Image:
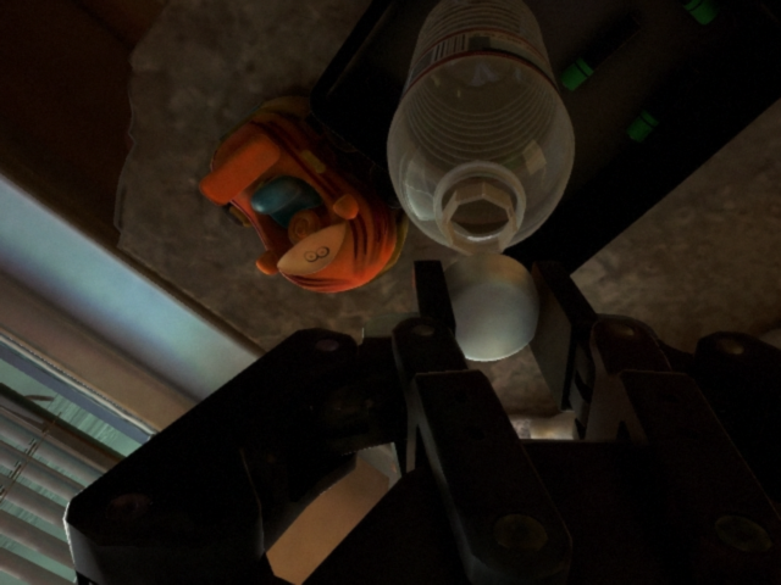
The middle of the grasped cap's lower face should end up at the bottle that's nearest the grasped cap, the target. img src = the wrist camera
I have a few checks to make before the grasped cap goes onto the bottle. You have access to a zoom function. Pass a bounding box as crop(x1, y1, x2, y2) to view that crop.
crop(360, 160, 570, 370)
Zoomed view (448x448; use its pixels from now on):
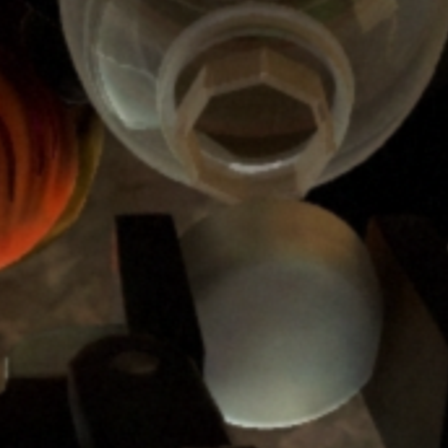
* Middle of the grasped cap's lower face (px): [263, 294]
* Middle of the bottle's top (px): [254, 144]
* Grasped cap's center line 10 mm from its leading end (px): [275, 339]
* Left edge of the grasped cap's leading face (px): [152, 303]
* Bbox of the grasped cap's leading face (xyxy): [152, 196, 373, 383]
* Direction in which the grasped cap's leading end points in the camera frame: [-0.02, -0.52, 0.85]
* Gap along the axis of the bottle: 28 mm
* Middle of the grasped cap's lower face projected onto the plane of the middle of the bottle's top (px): [261, 178]
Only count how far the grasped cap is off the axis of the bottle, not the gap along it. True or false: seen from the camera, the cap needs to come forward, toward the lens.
True
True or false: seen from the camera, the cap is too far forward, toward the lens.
False
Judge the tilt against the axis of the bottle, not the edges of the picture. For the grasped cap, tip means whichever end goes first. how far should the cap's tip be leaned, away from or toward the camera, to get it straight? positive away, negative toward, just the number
-3°
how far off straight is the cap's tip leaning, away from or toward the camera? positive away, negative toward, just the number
+3°
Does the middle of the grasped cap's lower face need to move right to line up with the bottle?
No
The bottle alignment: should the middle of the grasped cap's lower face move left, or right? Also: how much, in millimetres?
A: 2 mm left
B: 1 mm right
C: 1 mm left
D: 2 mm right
C
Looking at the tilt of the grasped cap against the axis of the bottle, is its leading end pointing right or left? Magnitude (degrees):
Left, 8°
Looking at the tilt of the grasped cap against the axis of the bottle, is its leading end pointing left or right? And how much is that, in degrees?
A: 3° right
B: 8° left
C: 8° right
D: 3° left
B
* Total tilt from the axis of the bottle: 8°
